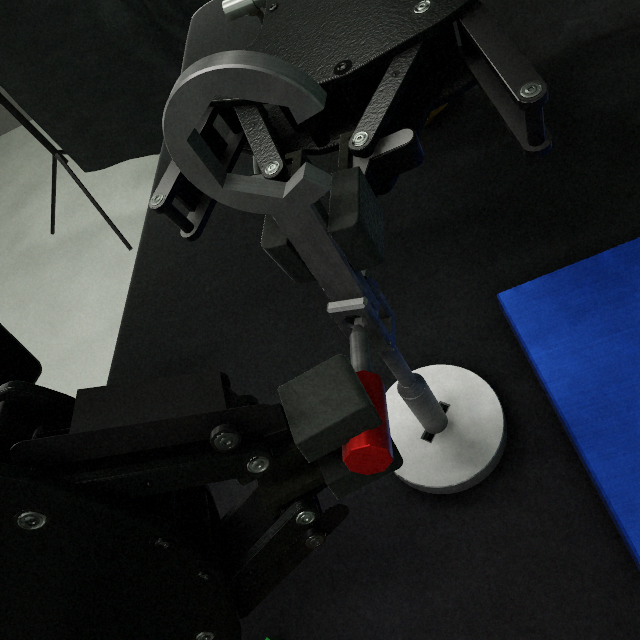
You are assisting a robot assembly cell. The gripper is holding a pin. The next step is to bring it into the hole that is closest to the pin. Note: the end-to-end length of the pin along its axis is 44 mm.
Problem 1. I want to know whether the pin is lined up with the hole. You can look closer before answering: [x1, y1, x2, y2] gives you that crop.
[290, 280, 410, 400]
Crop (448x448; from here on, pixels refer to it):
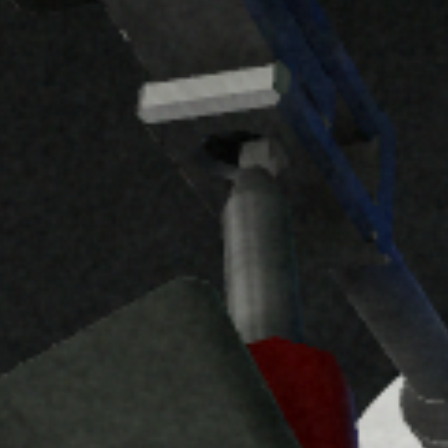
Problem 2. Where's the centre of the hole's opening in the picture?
(240, 155)
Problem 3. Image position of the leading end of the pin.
(253, 176)
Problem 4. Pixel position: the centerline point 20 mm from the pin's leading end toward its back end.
(268, 372)
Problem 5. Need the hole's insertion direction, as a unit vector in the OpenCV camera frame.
[0.12, -0.85, 0.51]
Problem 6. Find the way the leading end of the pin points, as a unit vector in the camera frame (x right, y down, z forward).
[0.01, -0.64, 0.77]
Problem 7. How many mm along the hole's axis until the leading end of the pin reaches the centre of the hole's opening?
2 mm
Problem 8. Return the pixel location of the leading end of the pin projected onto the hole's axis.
(237, 182)
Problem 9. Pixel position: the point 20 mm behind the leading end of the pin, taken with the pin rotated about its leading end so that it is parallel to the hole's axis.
(230, 426)
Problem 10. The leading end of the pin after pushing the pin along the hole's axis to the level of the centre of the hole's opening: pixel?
(256, 149)
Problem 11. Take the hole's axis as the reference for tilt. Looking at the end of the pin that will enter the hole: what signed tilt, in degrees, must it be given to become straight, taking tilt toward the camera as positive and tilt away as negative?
20°
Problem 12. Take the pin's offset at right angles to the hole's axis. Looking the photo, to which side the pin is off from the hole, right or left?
Right
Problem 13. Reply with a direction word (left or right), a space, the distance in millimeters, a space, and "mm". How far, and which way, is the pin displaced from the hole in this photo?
right 1 mm
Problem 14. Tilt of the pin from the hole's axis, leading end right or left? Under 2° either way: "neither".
Left
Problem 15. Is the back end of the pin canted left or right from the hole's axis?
Right
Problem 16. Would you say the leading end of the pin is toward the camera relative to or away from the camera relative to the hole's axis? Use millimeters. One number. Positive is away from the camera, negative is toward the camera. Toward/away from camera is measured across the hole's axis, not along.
-1
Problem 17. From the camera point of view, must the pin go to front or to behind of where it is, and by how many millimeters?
To behind, 1 mm
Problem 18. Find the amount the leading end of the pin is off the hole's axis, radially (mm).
2 mm
